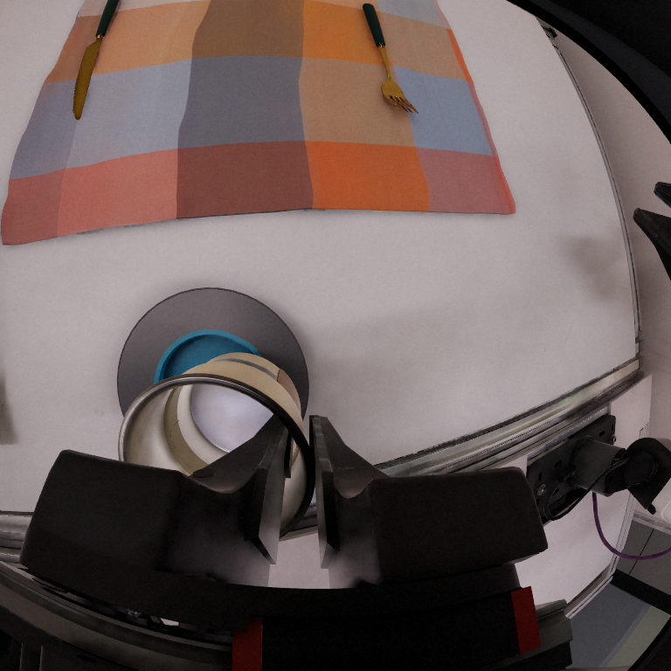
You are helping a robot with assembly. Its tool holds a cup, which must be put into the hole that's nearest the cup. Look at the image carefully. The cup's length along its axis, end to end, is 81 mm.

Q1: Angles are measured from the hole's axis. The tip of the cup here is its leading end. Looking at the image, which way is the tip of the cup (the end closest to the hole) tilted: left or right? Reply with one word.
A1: right
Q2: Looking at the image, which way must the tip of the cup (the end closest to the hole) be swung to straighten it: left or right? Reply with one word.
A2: left
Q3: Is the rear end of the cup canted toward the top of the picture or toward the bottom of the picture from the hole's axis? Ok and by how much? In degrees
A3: Down, 7 degrees
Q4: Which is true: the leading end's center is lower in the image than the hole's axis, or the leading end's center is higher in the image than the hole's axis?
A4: Lower
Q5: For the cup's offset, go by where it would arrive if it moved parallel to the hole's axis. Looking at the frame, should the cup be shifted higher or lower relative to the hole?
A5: Higher
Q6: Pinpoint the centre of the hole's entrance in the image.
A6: [210, 389]
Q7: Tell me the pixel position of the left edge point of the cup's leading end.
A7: [191, 404]
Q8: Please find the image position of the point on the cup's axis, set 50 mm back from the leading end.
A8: [225, 442]
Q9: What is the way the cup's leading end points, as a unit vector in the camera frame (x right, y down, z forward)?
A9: [-0.11, -0.12, 0.99]
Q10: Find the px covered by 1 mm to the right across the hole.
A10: 1.5
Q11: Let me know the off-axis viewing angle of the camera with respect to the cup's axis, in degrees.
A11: 22 degrees
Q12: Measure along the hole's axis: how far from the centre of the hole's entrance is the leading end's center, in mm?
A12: Unclear when looking along the axis: roughly 2 to 24 mm. A side view would settle it.
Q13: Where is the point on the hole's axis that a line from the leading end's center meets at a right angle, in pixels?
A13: [208, 393]
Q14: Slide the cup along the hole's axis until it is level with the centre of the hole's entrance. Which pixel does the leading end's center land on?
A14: [242, 402]
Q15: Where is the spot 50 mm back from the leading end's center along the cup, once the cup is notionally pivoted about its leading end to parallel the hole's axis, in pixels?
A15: [243, 430]
